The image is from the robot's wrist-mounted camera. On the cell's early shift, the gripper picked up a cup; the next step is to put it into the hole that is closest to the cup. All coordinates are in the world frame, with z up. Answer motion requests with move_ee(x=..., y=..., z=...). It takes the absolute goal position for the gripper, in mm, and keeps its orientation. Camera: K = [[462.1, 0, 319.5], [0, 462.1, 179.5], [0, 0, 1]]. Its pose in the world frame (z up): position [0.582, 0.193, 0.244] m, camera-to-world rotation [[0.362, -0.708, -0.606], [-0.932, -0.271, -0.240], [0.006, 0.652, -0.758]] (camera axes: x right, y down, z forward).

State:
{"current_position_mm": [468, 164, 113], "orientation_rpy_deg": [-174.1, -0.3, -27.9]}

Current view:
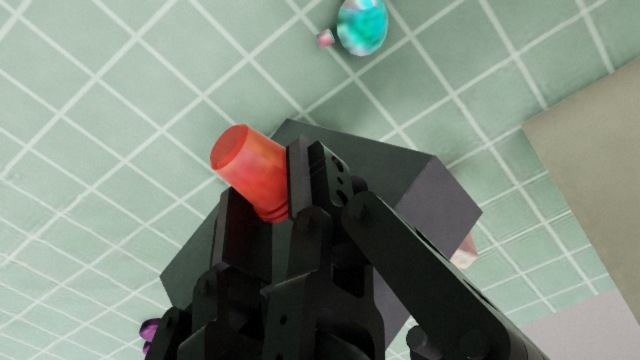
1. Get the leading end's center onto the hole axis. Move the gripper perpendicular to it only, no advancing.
move_ee(x=473, y=161, z=106)
